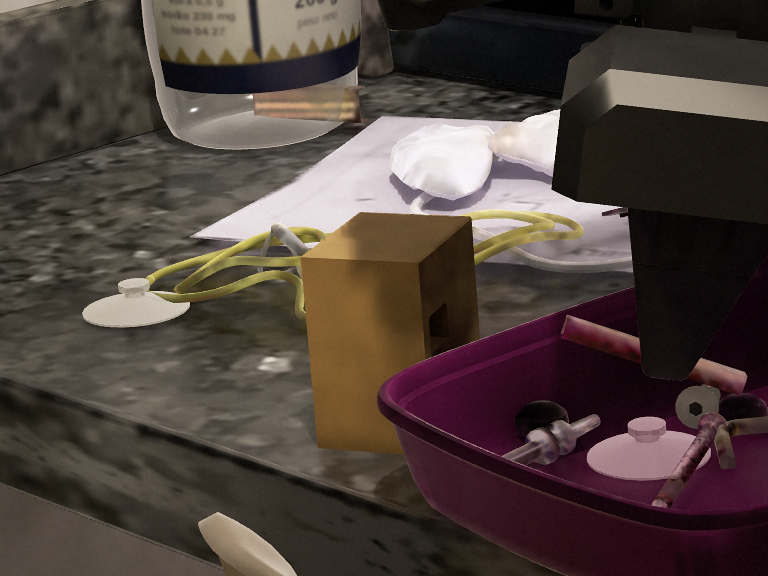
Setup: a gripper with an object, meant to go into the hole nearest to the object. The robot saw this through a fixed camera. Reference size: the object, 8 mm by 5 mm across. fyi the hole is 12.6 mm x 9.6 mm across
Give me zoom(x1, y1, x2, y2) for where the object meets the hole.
zoom(390, 160, 680, 450)
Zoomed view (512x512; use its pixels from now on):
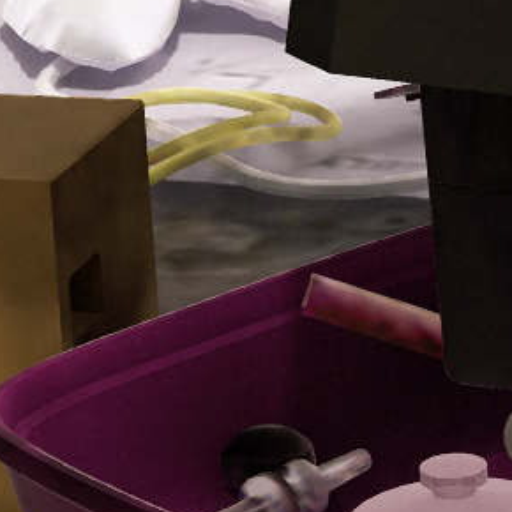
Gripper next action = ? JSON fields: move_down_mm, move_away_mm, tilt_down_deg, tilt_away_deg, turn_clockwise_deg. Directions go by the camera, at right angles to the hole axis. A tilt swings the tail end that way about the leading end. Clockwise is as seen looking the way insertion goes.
{"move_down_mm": 2.1, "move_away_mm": 0.2, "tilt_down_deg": -15, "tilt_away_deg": -22, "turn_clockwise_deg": -14}
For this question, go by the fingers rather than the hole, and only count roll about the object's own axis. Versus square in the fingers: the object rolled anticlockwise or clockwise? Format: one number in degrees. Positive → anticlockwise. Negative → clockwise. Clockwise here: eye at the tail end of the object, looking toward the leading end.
-14.2
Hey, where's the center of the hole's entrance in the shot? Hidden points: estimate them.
(86, 295)
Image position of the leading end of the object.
(307, 293)
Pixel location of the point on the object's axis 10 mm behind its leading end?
(376, 315)
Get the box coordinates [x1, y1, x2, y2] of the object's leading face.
[301, 272, 313, 314]
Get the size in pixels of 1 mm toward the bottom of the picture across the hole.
7.1
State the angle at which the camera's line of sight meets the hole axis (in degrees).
69.2°
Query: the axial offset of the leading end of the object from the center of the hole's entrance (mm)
33 mm
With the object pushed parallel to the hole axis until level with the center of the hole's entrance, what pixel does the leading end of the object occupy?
(86, 281)
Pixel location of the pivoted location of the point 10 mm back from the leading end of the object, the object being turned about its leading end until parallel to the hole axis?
(376, 297)
